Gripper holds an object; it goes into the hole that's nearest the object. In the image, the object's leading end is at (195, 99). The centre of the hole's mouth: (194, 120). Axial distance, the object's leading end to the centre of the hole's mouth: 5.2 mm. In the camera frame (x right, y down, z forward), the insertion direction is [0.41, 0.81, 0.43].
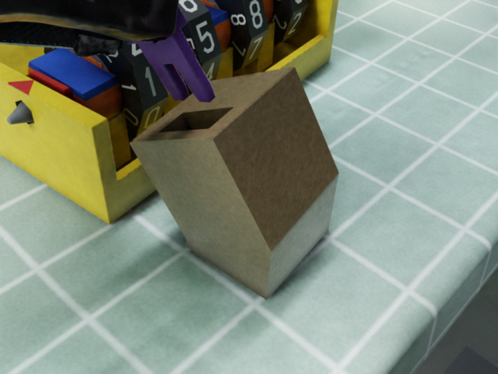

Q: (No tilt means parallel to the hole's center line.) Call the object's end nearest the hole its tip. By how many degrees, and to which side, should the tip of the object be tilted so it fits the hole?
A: 3.3° to the left

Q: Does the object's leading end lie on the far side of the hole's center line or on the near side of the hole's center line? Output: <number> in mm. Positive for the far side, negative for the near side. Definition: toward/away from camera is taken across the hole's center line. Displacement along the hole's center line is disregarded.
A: 5.3

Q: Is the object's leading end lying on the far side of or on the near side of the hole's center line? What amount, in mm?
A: 5.3 mm to the far side

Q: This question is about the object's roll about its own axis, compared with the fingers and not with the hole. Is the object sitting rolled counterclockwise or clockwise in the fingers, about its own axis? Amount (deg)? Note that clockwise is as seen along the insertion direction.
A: 8.5 deg clockwise

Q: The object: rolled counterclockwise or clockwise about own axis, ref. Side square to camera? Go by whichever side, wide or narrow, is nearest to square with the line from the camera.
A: Counterclockwise

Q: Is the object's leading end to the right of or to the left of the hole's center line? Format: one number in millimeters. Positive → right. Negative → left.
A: 3.5

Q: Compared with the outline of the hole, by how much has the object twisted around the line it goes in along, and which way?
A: Clockwise, 8.4°.
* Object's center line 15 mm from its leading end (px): (174, 64)
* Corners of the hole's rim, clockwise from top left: (157, 132), (182, 112), (234, 106), (208, 128)
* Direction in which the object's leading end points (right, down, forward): [0.44, 0.74, 0.51]
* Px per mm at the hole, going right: 2.8
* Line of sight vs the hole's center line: 73.2 deg
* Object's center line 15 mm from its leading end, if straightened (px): (176, 62)
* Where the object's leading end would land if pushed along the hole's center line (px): (201, 111)
